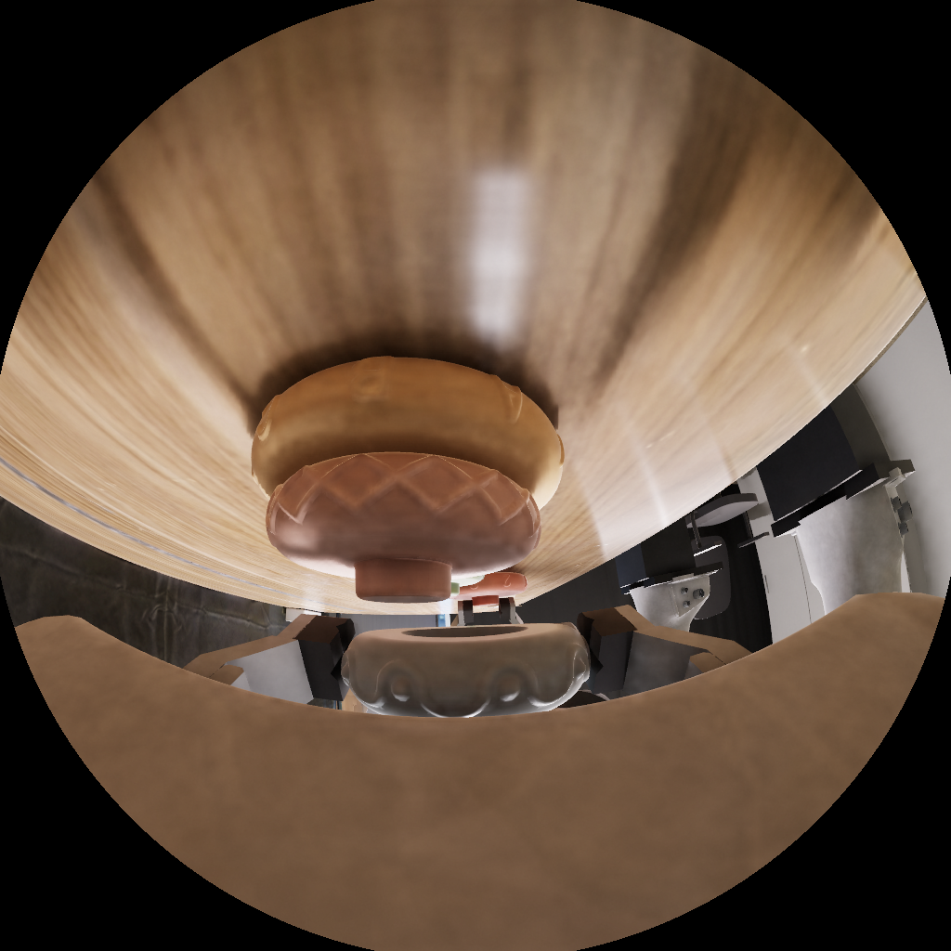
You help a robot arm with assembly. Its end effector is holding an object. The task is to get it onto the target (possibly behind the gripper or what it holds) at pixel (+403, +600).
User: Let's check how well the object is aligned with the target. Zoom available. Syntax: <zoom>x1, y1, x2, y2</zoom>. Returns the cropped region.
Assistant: <zoom>270, 470, 630, 830</zoom>
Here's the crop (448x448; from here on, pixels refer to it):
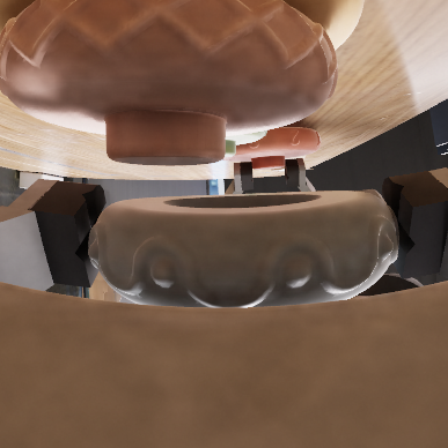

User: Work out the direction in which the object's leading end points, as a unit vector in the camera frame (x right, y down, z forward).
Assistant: [-0.05, -0.93, 0.38]

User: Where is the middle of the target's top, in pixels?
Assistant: [166, 161]

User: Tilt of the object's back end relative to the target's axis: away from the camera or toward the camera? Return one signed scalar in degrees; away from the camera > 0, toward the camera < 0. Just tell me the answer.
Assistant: 4

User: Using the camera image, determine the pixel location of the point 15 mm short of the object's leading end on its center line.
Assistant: [245, 269]

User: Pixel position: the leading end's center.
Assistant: [242, 200]

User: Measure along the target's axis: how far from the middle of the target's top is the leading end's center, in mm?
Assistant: 8.9 mm

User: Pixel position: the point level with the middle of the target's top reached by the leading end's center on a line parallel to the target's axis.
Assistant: [240, 158]

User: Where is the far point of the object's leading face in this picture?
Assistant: [232, 193]
